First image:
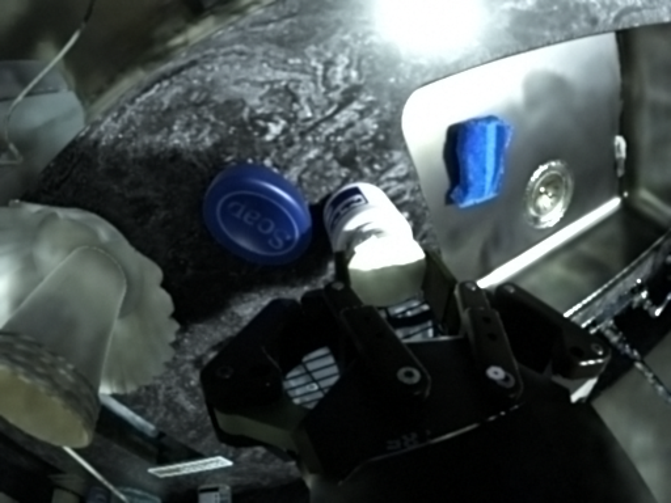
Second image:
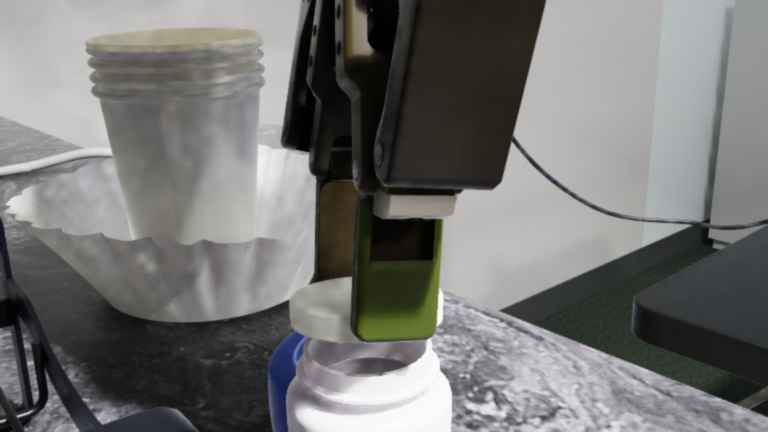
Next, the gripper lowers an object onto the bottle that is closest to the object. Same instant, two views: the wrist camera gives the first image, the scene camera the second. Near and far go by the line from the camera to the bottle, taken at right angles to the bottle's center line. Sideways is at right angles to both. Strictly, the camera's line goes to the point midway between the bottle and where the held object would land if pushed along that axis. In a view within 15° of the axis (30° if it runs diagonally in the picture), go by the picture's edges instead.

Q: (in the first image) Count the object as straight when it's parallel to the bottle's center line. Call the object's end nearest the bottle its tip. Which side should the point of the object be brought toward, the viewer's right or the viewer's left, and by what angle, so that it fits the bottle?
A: The viewer's left, 6.4°

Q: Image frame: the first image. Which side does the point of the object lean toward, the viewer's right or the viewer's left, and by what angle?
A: The viewer's right, 6.4°

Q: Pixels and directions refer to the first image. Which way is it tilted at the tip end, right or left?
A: right

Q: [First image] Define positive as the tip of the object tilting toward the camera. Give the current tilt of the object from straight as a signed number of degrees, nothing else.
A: -5.3

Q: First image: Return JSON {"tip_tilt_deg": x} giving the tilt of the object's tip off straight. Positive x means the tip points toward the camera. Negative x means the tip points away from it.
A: {"tip_tilt_deg": -5.3}

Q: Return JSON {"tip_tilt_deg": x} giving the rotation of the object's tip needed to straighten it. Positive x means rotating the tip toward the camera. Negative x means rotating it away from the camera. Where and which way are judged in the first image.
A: {"tip_tilt_deg": 5.3}
